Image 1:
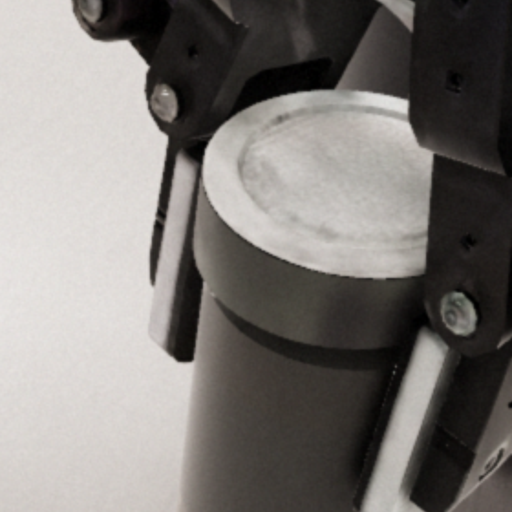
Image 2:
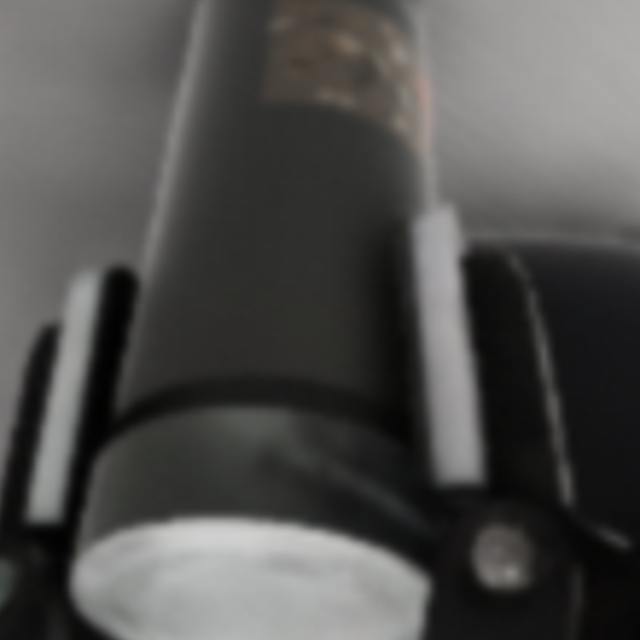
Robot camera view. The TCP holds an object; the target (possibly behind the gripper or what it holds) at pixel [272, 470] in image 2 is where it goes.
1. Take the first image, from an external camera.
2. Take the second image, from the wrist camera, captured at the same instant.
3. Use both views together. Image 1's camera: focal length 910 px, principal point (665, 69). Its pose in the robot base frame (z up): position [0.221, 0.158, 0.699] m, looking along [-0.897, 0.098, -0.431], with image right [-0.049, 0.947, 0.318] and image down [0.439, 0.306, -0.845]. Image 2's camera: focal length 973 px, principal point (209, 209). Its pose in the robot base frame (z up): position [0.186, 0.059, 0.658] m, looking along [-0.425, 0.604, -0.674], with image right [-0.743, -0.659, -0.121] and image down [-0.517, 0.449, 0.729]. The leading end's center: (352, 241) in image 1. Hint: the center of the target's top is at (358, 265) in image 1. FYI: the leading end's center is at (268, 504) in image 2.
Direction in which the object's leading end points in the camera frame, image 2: [0.12, -0.73, 0.68]

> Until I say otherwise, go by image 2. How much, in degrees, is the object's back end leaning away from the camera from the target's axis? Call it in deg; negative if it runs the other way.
0
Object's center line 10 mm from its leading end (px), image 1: (364, 186)
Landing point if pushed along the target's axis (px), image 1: (346, 268)

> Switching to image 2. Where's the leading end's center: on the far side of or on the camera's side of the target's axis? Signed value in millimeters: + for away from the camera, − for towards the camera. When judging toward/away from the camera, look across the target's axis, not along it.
-1.9

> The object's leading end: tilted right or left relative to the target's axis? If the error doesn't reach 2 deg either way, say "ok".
ok
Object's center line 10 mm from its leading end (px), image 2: (261, 591)
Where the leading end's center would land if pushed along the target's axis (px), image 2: (272, 463)
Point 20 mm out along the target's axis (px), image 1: (383, 156)

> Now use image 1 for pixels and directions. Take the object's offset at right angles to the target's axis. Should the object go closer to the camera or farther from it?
Farther

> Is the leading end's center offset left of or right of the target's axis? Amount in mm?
Left, 1.6 mm

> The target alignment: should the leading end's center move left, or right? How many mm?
Right, 1.6 mm
